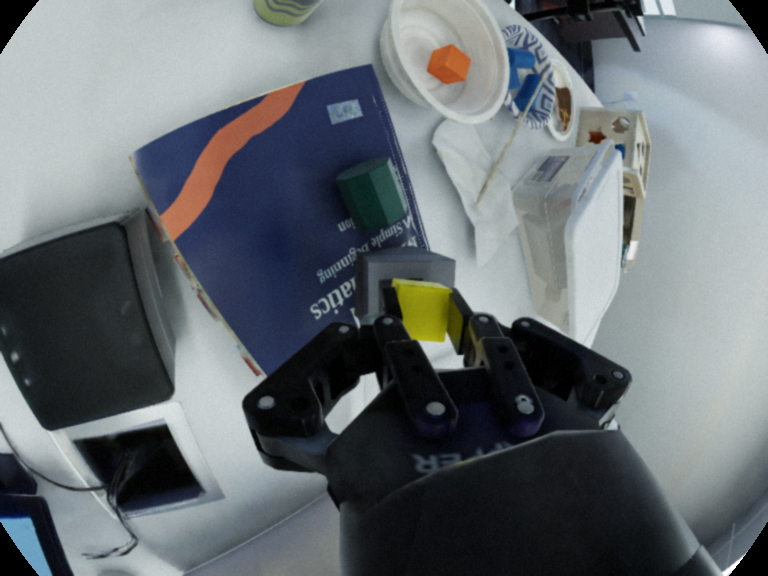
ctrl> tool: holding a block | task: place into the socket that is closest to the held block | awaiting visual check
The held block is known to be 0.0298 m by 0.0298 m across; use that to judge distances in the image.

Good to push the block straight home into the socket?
Not yet. Tilt the block's rear end 5° right and 6° down in the image, pivoting on its leading end. Twist it 7° counterclockwise, as seen from its rear end. Shift the block 3.6 mm left and 3.2 mm down in the image. Then push it straight in.

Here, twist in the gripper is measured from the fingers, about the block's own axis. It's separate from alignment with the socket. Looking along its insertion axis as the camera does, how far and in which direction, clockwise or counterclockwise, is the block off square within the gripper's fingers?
It's 7° clockwise off square in the fingers.

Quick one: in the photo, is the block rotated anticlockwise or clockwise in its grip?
It's rotated clockwise in its grip.
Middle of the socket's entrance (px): [400, 301]
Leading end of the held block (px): [413, 304]
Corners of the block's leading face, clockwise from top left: [392, 277], [439, 283], [432, 328], [386, 325]
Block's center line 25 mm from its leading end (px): [421, 312]
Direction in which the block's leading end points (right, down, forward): [-0.08, -0.13, 0.99]
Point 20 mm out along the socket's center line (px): [407, 309]
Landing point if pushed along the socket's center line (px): [406, 296]
